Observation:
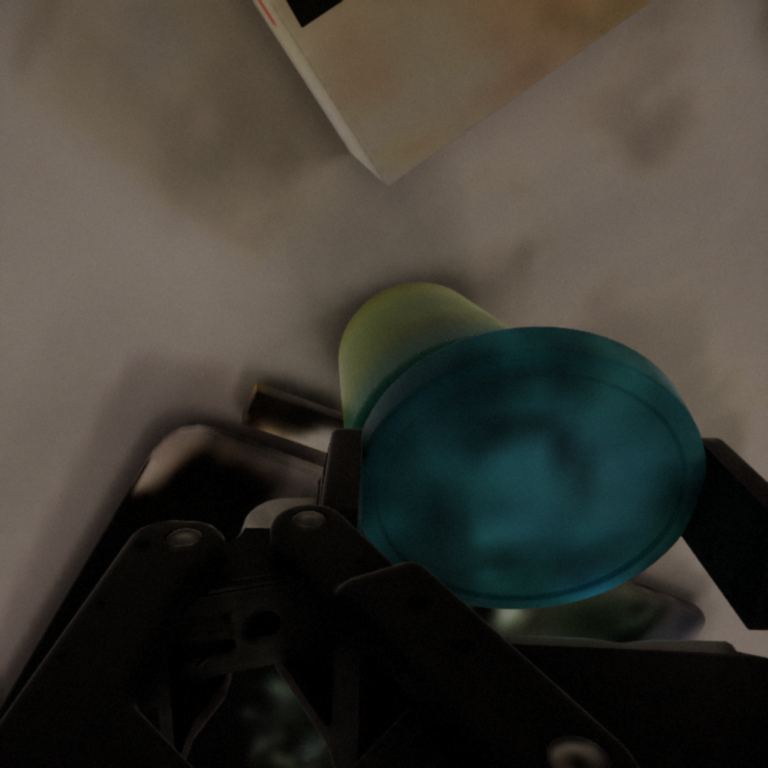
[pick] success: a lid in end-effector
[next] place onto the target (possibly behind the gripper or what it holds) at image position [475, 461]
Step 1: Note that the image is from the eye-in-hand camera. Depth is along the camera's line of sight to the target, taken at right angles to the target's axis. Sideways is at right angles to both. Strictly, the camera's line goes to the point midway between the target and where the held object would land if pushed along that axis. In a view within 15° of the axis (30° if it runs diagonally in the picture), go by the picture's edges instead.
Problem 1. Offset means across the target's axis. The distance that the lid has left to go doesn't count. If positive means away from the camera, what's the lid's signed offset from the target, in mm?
-9 mm

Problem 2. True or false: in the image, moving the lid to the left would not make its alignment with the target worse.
True

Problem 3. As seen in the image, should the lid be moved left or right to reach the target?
Left

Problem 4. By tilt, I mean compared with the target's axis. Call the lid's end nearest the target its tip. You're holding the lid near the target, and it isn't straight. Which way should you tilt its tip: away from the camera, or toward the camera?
away

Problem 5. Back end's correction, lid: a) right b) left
a

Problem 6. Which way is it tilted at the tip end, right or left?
right

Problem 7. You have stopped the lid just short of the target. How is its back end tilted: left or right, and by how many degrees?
Left, 15.0°
